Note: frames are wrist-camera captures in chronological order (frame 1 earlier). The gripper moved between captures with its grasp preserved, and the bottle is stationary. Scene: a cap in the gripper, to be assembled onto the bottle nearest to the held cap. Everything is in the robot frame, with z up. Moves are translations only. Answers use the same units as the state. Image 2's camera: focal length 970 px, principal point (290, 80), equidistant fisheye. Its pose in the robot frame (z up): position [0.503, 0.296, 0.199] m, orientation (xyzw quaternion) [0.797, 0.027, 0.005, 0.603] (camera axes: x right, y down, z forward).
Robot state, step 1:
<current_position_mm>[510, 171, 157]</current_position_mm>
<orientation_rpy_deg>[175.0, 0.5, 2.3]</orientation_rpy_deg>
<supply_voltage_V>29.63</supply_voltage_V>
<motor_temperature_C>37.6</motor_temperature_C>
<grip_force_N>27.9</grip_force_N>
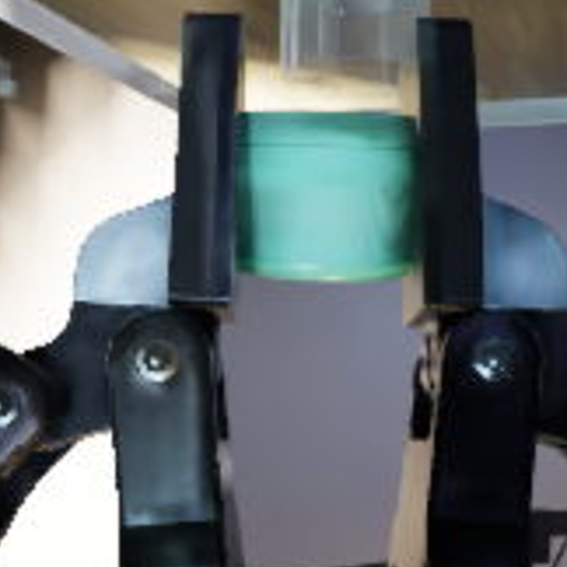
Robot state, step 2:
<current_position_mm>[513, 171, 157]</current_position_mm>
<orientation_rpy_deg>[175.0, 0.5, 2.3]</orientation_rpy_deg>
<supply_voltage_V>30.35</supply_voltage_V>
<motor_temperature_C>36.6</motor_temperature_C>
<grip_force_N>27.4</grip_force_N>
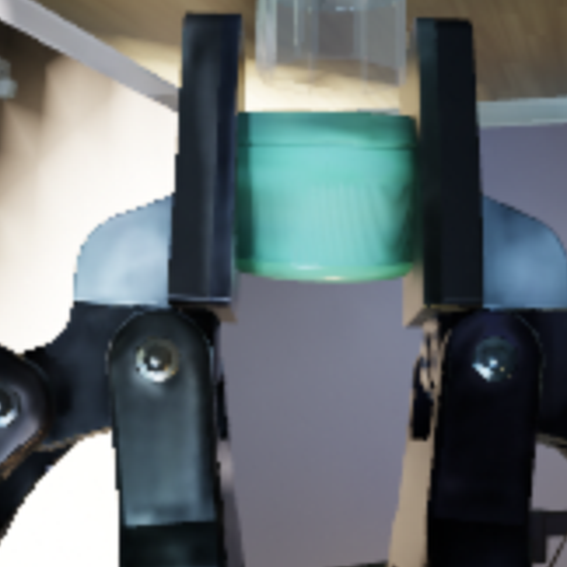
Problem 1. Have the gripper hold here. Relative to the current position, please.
[0, 0, 0]
